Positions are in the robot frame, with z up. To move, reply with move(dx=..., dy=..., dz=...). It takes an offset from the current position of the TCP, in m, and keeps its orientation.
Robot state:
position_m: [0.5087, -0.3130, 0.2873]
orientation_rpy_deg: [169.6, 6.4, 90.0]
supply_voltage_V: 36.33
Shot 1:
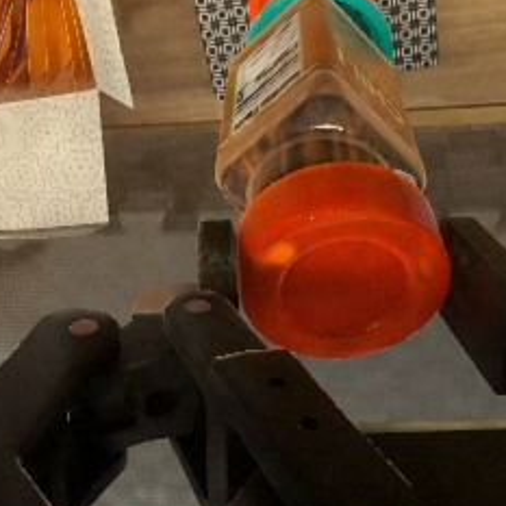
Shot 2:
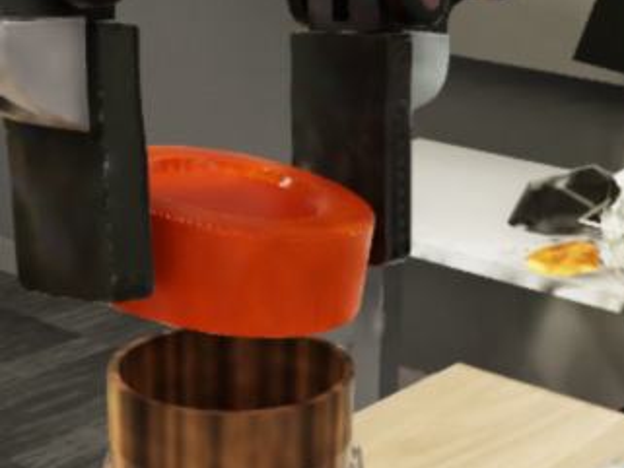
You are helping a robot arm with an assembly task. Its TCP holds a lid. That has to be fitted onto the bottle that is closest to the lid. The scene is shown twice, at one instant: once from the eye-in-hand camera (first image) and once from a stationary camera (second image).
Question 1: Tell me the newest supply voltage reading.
36.33 V
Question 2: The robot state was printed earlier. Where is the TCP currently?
[0.5087, -0.3130, 0.2873]
